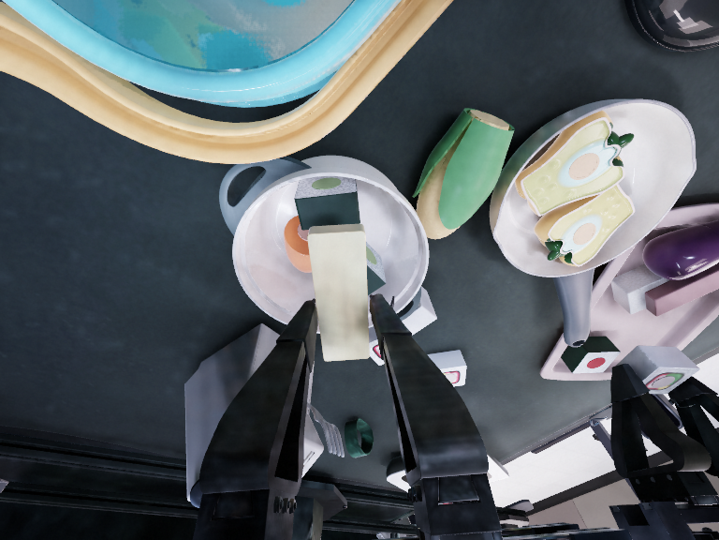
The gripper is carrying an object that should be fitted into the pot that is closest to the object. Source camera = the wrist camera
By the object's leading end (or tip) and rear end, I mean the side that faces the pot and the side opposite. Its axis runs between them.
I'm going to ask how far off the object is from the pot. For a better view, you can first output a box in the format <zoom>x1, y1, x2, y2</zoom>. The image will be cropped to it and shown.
<zoom>140, 10, 560, 430</zoom>
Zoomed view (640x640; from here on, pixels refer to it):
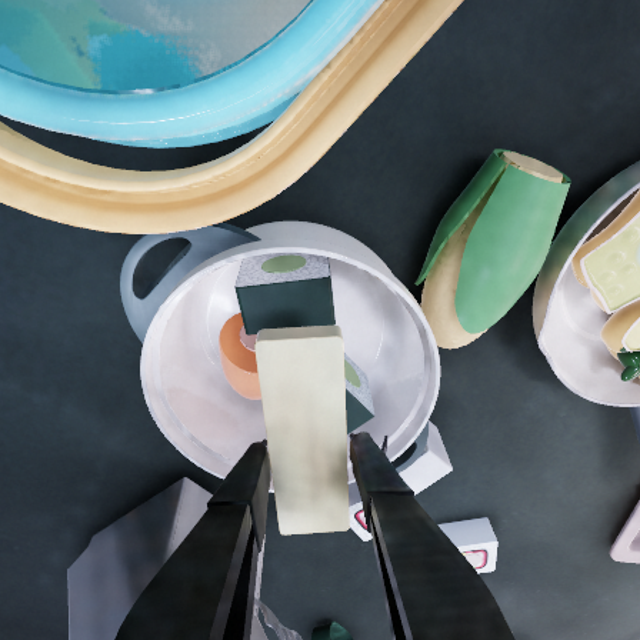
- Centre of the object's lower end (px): [307, 431]
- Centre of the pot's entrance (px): [294, 393]
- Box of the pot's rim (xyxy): [145, 252, 435, 490]
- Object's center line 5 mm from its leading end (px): [307, 439]
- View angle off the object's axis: 33.2 degrees
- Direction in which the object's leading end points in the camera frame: [-0.05, -0.48, 0.88]
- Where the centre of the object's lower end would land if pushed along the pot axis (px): [306, 384]
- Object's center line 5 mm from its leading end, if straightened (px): [308, 441]
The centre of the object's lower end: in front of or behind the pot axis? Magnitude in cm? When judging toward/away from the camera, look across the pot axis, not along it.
In front, 0.5 cm
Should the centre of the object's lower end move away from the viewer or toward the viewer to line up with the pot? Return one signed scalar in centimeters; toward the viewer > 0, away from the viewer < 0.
-0.5
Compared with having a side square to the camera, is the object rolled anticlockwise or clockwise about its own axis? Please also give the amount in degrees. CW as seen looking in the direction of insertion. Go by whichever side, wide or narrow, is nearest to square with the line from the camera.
Anticlockwise, 3.9 degrees
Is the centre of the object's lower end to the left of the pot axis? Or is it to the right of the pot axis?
Right
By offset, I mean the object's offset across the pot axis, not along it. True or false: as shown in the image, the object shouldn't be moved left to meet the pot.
False
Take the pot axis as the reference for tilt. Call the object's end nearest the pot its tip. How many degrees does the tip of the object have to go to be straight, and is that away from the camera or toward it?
7.7°, toward the camera
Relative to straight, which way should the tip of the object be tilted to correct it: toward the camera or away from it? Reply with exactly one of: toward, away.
toward
